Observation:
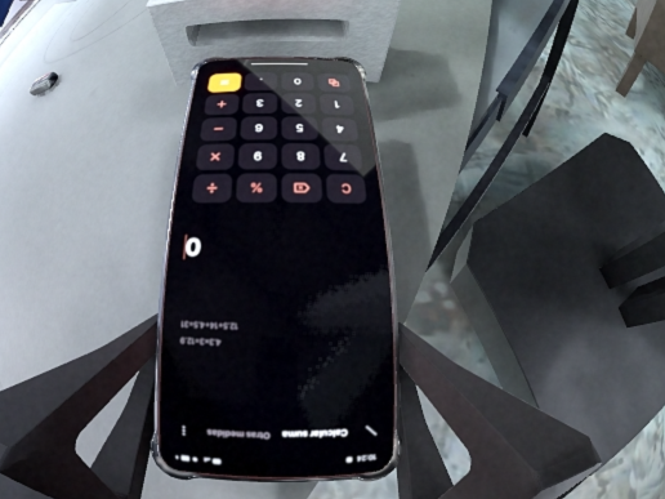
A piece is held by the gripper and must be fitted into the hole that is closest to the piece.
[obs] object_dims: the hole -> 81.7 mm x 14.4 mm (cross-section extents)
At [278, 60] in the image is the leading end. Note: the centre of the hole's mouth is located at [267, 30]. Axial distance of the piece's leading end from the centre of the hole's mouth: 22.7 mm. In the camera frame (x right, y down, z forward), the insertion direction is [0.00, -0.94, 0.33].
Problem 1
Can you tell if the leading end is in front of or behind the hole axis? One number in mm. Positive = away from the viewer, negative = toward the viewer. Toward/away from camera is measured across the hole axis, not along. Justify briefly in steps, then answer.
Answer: Leading end at [278, 60], hole at [267, 30]
Gap along the axis ≈ 22.7 mm
Pushed straight in, it lands at [278, 33]
Its miss has a component of 2.4 px away from the viewer
Scale that way ≈ 1.54 px/mm
Offset = 2.4 / 1.54 = 1.6 mm
Final answer: 1.6
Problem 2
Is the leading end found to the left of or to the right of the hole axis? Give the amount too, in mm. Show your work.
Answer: Leading end at [278, 60], hole at [267, 30]
Gap along the axis ≈ 22.7 mm
Pushed straight in, it lands at [278, 33]
Its miss has a component of 11.2 px to the right
Scale that way ≈ 2.01 px/mm
Offset = 11.2 / 2.01 = 5.6 mm
Final answer: 5.6 mm right
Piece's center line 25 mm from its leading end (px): [278, 98]
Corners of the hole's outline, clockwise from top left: [184, 26], [350, 20], [347, 42], [190, 47]
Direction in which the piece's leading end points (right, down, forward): [0.01, -0.95, 0.33]
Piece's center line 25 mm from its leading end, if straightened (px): [278, 98]
